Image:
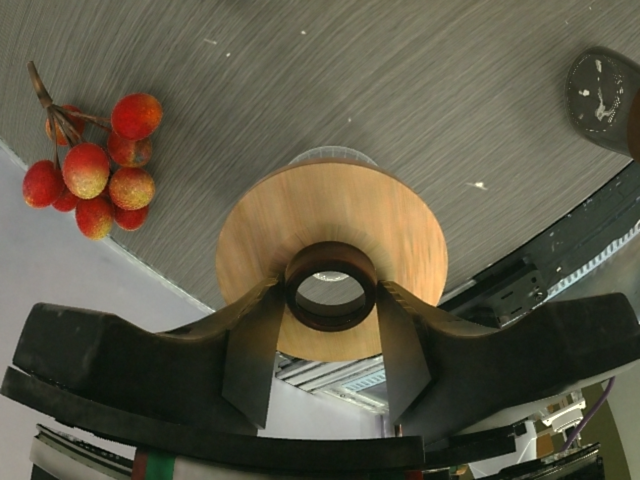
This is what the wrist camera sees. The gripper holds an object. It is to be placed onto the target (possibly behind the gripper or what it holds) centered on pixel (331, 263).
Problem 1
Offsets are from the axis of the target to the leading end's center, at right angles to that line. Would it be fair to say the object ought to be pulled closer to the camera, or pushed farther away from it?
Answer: pushed
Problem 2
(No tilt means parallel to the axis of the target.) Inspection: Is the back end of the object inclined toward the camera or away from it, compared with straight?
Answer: The back end is inclined 12° toward the camera.
